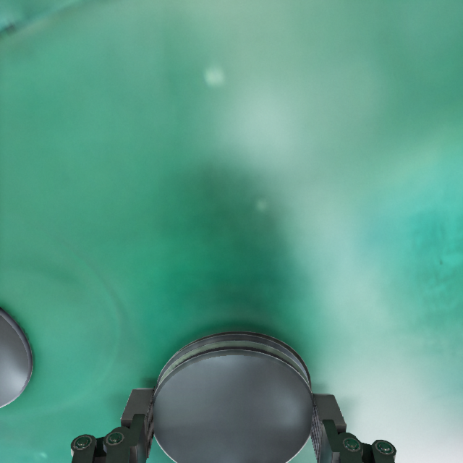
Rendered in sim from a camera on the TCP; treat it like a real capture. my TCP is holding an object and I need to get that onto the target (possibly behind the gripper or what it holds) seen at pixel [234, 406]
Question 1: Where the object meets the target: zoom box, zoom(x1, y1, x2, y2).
zoom(110, 190, 380, 460)
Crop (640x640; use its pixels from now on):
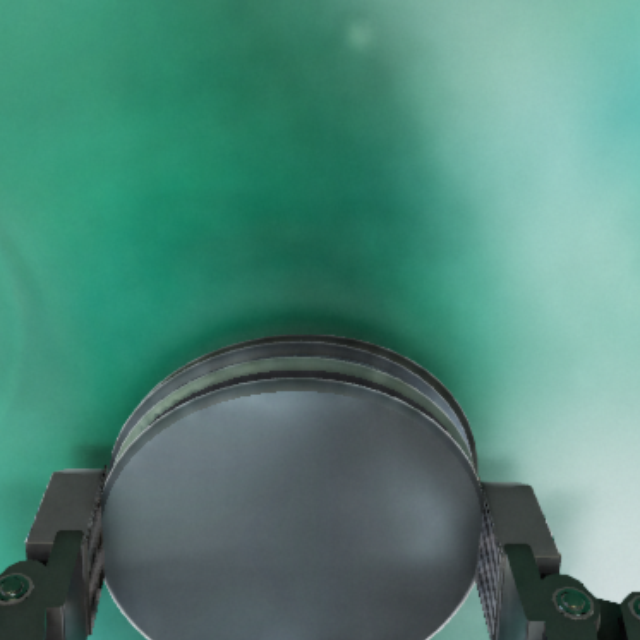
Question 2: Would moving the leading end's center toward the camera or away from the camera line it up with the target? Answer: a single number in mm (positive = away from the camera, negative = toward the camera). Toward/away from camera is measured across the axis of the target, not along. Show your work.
Leading end at (291, 533), target at (294, 511)
Gap along the axis ≈ 7.0 mm
Pushed straight on, it lands at (291, 499)
Its miss has a component of 11.9 px toward the camera
Scale that way ≈ 4.28 px/mm
Offset = 11.9 / 4.28 = 2.8 mm
So: 2.8
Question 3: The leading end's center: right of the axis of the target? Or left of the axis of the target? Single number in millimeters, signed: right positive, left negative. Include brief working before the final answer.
Leading end at (291, 533), target at (294, 511)
Gap along the axis ≈ 7.0 mm
Pushed straight on, it lands at (291, 499)
Its miss has a component of 3.2 px left
Scale that way ≈ 5.86 px/mm
Offset = 3.2 / 5.86 = 0.5 mm
So: -0.5
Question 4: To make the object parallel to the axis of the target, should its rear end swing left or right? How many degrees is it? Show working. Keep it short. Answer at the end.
Leading end at (291, 533)
10 mm back along its center line: (293, 585)
If it were straight, that would be at (293, 587)
The difference has a component of 0.4 px right
At about 6.5 px/mm, that's 0.4 / 6.5 = 0.1 mm
Its rear end leans asin(0.1 / 10) = 1° that way, so its leading end points left
So: 1 degree left
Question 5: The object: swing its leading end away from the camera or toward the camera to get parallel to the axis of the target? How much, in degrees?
3 degrees toward
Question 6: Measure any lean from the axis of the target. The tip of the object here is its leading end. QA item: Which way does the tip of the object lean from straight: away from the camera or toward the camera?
The tip leans 3° away from the camera.
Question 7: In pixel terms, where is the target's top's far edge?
(297, 637)
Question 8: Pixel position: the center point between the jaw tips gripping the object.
(291, 506)
